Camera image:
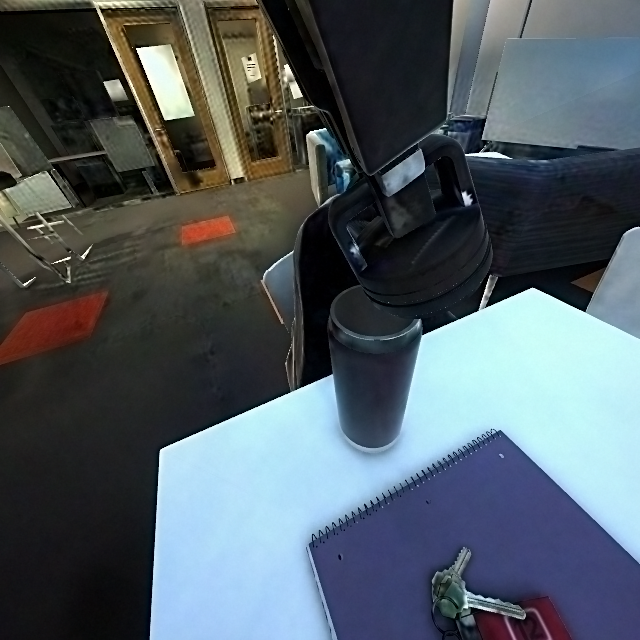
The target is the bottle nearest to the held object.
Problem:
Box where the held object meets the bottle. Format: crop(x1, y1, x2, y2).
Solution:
crop(270, 160, 640, 530)
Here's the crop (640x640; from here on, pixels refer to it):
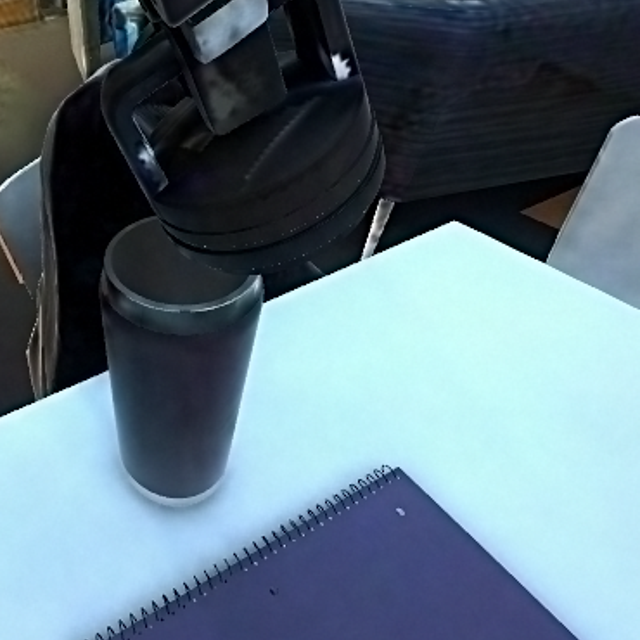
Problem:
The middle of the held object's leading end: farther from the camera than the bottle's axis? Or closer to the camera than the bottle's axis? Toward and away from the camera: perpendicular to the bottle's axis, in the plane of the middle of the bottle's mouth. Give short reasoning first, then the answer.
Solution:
Lower end at (267, 201), bottle at (179, 255)
Gap along the axis ≈ 46.6 mm
Pushed straight in, it lands at (251, 289)
Its miss has a component of 26.2 px closer to the camera
Scale that way ≈ 1.37 px/mm
Offset = 26.2 / 1.37 = 19.1 mm
=> Closer
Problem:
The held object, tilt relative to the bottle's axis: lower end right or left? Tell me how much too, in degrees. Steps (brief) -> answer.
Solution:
Lower end at (267, 201)
30 mm back along its center line: (242, 142)
If it were straight, that would be at (282, 126)
The difference has a component of 38.2 px left
At about 3.12 px/mm, that's 38.2 / 3.12 = 12.2 mm
Its tail end leans asin(12.2 / 30) = 24° that way, so its lower end points right
=> Right, 24°
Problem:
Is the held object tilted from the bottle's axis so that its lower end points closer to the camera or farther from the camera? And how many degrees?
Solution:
Farther, 12°
